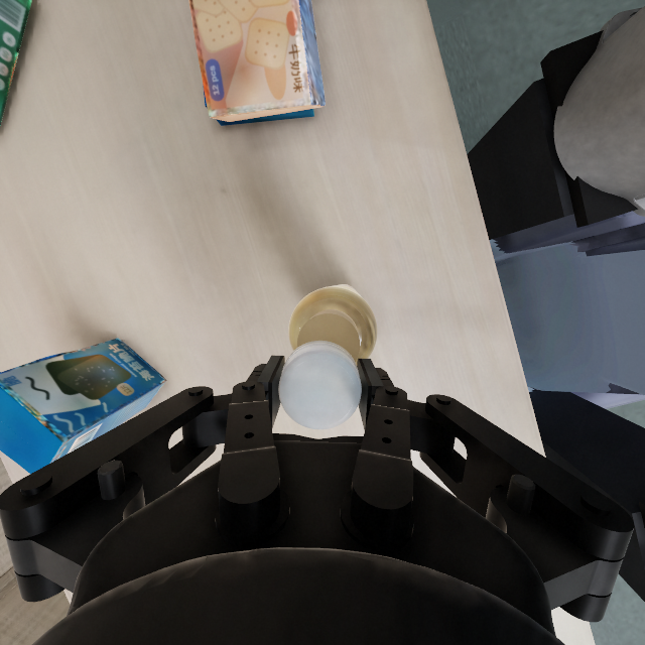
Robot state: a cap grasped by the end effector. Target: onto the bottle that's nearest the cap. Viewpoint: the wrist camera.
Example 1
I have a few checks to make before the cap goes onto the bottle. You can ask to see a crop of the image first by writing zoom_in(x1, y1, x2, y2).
zoom_in(220, 270, 440, 490)
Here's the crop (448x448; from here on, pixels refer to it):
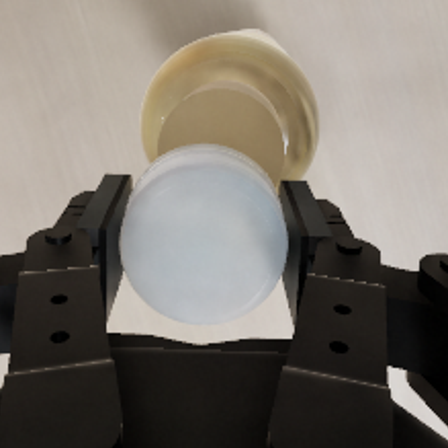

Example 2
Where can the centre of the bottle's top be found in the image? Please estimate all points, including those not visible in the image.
(220, 152)

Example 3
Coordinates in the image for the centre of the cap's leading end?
(204, 219)

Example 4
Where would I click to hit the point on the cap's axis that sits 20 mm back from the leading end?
(203, 248)

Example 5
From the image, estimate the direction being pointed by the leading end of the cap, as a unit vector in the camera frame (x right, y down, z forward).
[0.00, -0.15, 0.99]

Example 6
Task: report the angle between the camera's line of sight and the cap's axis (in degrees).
20 deg

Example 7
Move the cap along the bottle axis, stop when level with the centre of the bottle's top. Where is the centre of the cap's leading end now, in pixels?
(207, 209)

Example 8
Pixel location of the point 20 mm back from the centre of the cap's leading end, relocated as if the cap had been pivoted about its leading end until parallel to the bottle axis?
(195, 247)

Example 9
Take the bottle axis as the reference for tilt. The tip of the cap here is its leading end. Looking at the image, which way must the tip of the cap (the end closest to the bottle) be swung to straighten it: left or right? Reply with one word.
right

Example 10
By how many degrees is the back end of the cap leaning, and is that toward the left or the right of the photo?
5°, toward the right.

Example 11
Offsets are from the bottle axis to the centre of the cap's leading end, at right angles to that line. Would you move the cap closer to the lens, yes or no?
Yes
